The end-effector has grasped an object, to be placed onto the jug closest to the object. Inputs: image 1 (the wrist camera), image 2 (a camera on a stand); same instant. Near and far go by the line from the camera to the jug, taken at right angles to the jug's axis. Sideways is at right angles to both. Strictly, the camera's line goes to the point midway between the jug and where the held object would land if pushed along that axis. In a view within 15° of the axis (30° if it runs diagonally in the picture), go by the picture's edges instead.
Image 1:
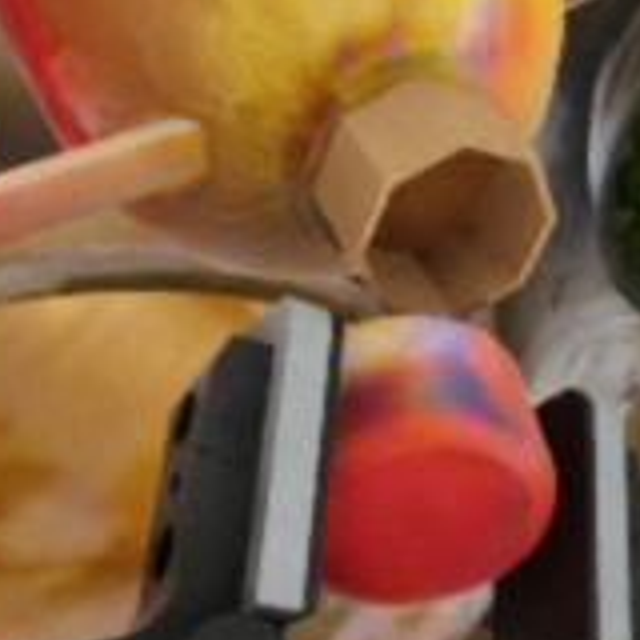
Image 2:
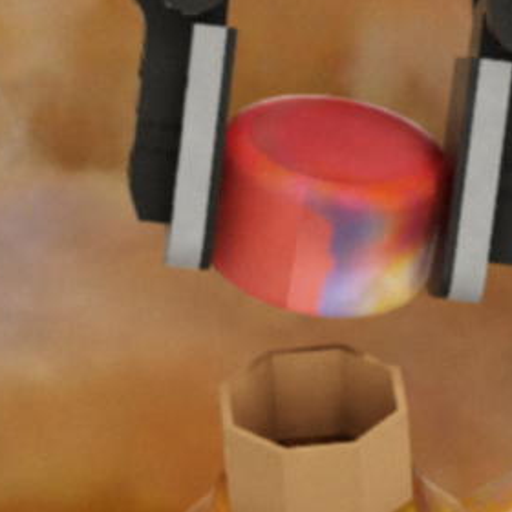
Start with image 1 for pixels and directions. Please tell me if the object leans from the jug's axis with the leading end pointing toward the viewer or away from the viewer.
Away
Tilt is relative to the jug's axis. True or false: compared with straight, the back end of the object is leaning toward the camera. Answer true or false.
true
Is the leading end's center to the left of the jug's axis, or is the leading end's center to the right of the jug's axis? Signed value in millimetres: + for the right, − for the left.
-19.9
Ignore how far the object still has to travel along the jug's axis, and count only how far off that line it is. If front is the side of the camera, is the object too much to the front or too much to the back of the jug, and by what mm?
Too much to the back, 13.3 mm.
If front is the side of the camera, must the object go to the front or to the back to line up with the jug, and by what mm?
To the front, 13.3 mm.
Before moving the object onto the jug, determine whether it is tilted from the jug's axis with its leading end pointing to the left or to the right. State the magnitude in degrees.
Right, 10 deg
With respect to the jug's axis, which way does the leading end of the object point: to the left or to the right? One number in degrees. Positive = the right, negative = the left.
10
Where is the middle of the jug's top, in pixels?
(459, 238)
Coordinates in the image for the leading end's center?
(398, 411)
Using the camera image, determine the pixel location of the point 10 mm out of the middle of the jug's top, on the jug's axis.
(489, 280)
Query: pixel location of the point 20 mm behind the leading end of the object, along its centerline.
(423, 516)
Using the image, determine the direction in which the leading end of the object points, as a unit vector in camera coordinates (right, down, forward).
[-0.24, -0.69, 0.68]
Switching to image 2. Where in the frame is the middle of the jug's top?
(312, 397)
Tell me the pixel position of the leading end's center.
(316, 264)
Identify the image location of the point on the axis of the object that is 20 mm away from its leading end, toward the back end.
(334, 152)
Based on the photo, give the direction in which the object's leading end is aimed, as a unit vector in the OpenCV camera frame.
[-0.12, 0.88, 0.46]
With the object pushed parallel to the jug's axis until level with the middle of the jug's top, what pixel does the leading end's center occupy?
(318, 310)
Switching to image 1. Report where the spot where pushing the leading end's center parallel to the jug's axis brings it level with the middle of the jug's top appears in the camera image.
(376, 372)
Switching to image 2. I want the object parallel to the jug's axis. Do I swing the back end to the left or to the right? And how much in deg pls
Left, 11 deg
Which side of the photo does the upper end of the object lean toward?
The right.
